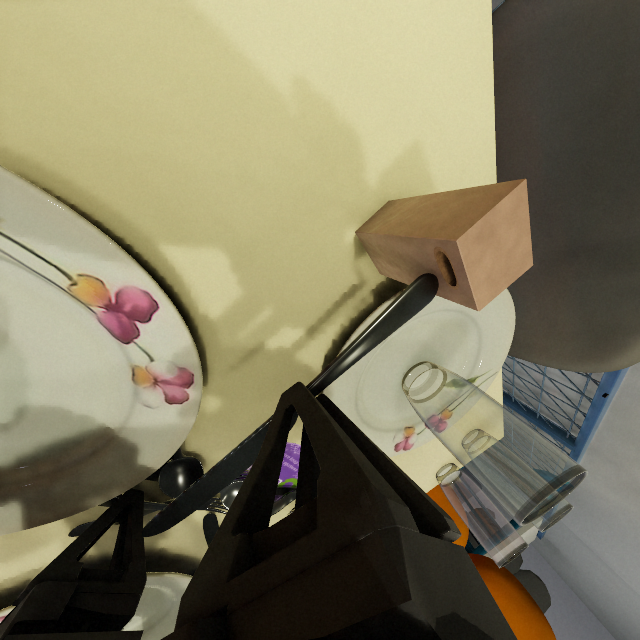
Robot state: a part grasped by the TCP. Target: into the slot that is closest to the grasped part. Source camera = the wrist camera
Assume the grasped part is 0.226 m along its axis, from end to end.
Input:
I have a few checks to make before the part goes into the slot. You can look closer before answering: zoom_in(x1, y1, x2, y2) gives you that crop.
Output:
zoom_in(340, 220, 480, 360)
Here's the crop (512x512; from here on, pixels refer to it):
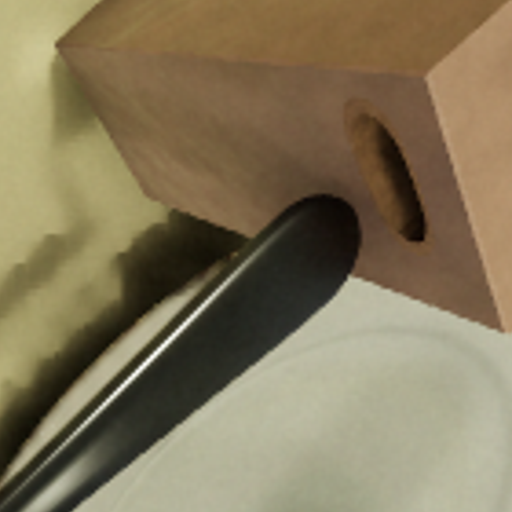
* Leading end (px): (355, 214)
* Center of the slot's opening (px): (389, 181)
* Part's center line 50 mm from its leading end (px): (124, 423)
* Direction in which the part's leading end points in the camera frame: [0.74, -0.67, 0.00]
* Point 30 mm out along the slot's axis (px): (230, 321)
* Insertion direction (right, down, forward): [0.74, -0.67, -0.05]

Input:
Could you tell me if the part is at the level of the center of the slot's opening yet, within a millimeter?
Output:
Yes
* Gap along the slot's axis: 0.0004 m
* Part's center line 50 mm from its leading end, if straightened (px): (120, 421)
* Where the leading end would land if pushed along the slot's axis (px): (357, 212)

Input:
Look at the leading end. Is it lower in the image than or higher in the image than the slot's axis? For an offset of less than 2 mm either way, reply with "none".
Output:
none

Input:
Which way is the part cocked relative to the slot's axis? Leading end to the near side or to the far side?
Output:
Far side

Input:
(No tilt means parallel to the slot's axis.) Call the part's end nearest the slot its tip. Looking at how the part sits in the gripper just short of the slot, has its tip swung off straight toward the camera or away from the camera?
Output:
Its tip has swung 3° away from the camera.

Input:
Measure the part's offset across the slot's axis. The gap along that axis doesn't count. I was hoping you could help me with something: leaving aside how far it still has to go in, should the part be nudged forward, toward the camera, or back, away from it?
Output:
forward
